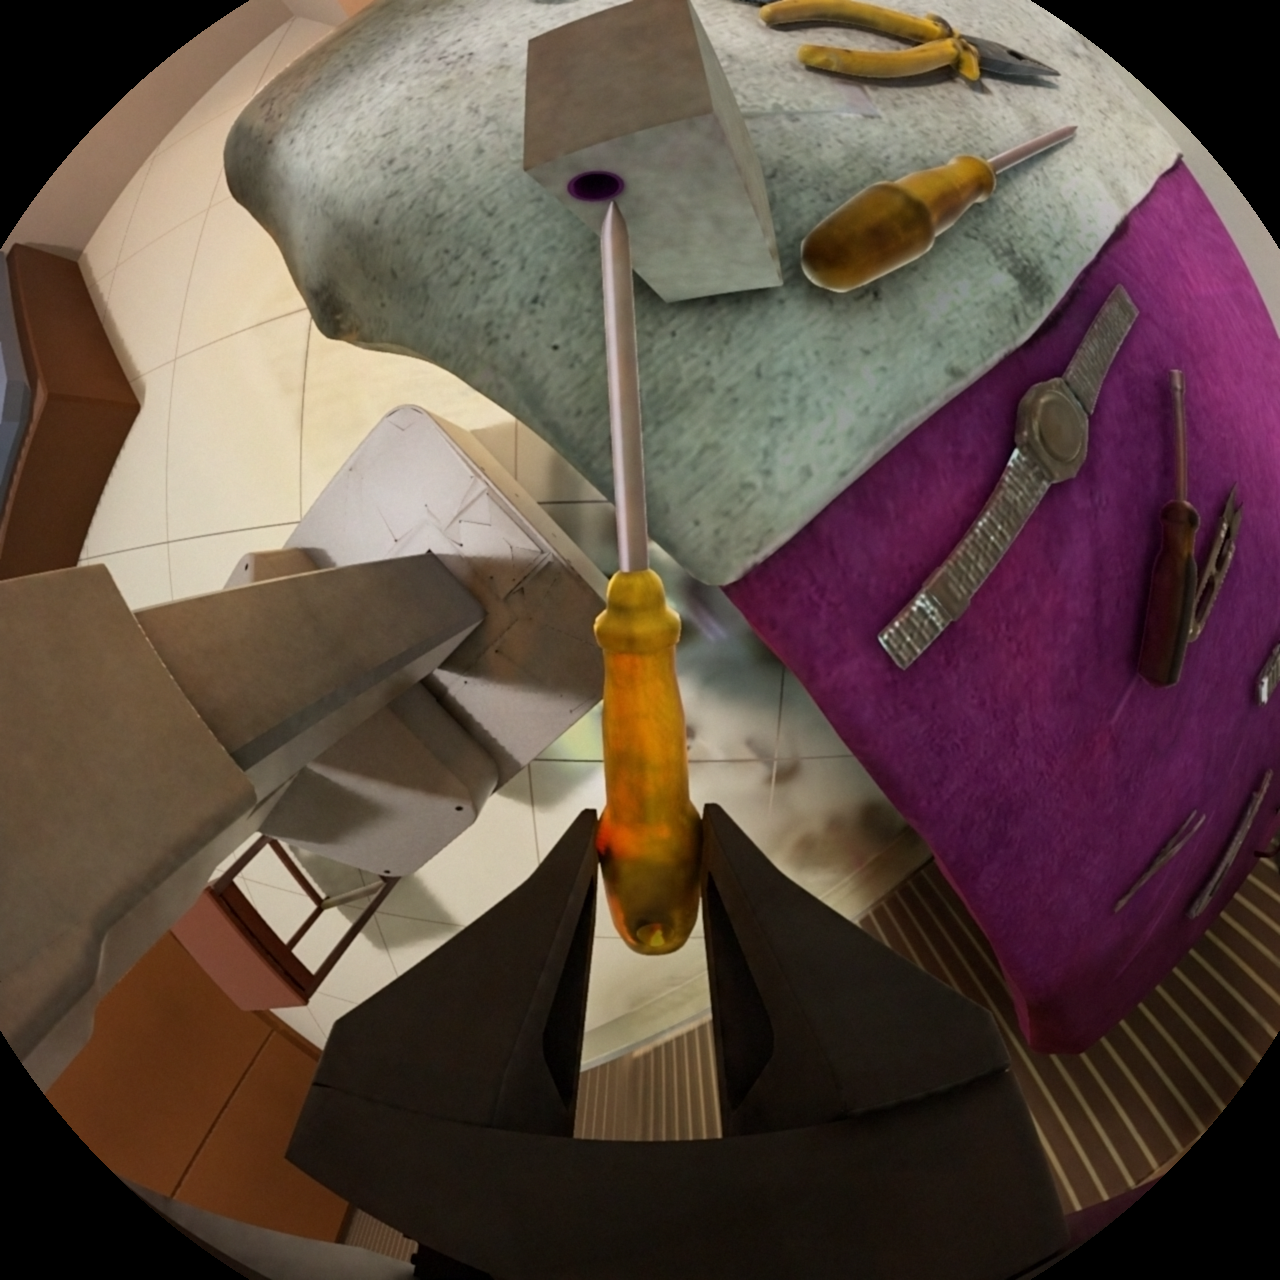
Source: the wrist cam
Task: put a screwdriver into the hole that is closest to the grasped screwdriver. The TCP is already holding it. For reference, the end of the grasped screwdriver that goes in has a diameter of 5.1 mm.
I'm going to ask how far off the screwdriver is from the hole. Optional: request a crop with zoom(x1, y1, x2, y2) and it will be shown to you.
zoom(520, 130, 720, 330)
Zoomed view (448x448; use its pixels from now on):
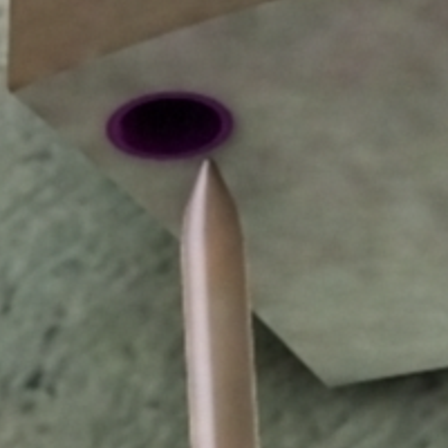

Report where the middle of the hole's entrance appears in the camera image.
(169, 127)

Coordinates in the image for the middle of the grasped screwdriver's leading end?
(208, 162)

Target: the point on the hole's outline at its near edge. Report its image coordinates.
(167, 97)

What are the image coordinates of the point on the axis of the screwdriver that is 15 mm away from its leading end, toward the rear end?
(216, 312)

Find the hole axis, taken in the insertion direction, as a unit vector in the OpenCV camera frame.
[-0.07, -0.97, -0.21]

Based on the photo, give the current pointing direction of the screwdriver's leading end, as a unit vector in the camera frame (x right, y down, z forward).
[-0.05, -0.96, -0.29]

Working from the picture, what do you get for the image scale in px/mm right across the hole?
12.2

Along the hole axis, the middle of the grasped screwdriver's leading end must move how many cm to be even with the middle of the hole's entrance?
0.4 cm

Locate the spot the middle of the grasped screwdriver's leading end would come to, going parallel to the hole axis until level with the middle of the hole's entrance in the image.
(206, 126)

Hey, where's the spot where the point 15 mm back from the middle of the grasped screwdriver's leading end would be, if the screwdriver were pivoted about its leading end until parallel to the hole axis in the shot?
(219, 306)

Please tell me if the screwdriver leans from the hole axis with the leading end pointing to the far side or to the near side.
near side

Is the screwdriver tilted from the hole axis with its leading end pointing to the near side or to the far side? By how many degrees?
4° to the near side

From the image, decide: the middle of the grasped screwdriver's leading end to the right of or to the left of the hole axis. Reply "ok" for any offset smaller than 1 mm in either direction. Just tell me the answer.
right

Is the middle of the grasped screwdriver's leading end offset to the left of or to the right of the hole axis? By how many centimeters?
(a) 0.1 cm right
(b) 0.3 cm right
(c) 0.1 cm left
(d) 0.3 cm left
b
